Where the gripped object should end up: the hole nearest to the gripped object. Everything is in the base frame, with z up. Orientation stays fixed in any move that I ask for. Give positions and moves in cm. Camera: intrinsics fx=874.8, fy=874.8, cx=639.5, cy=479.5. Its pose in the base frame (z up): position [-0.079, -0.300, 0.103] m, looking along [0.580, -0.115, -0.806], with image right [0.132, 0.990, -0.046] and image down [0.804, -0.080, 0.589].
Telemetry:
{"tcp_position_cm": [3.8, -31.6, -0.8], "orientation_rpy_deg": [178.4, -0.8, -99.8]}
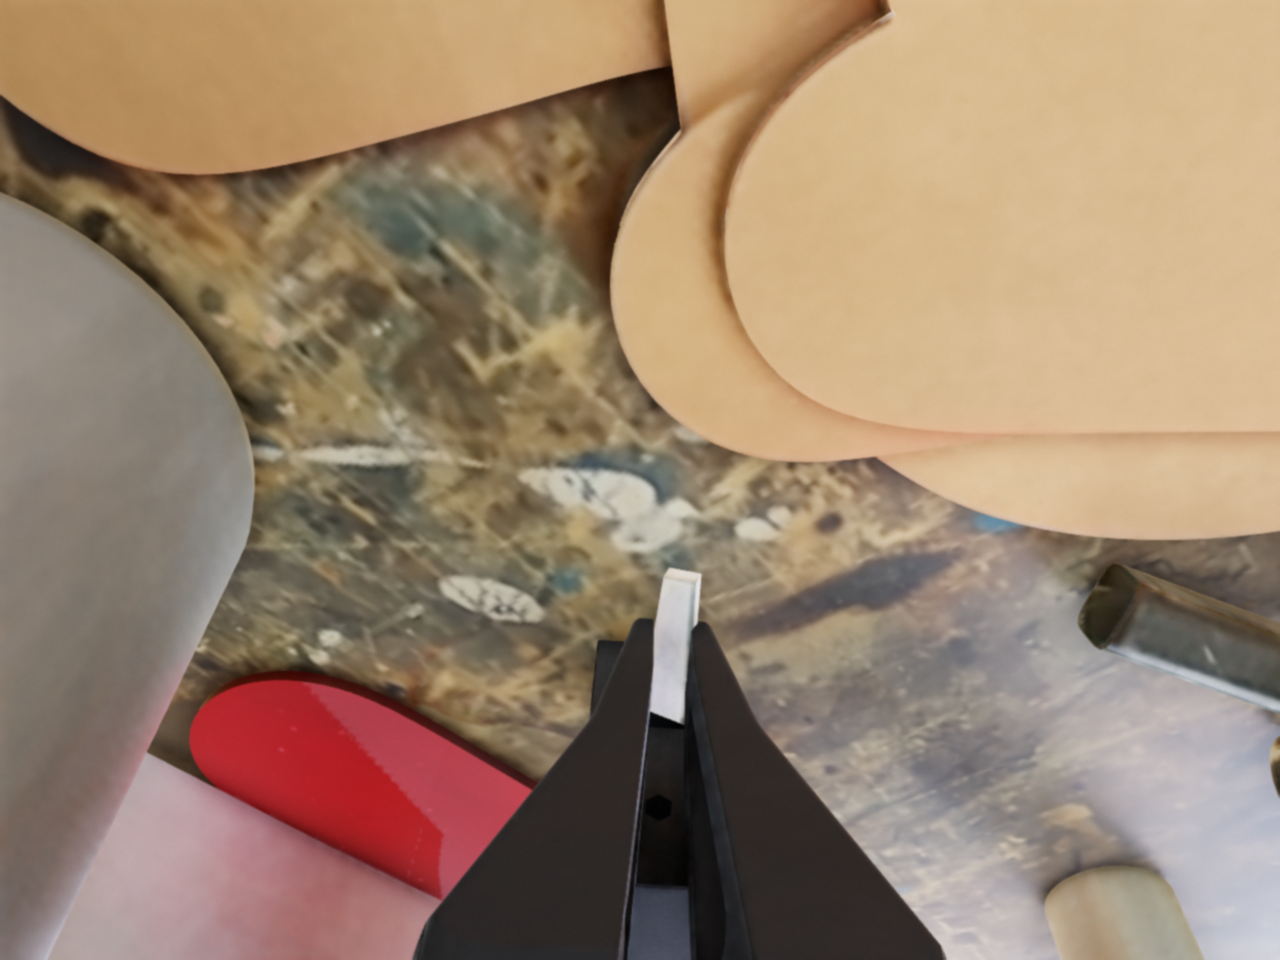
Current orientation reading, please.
[178.4, -0.8, -99.8]
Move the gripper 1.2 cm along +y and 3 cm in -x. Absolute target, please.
[0.8, -30.4, -0.8]
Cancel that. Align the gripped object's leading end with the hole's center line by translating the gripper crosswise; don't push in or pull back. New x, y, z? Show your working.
Now at [3.8, -31.6, -0.8]
Move by [0.0, 0.0, -0.2]
x: 3.8 + 0.0 = 3.8
y: -31.6 + 0.0 = -31.6
z: -0.8 - 0.2 = -1.0
Answer: [3.8, -31.6, -1.0]
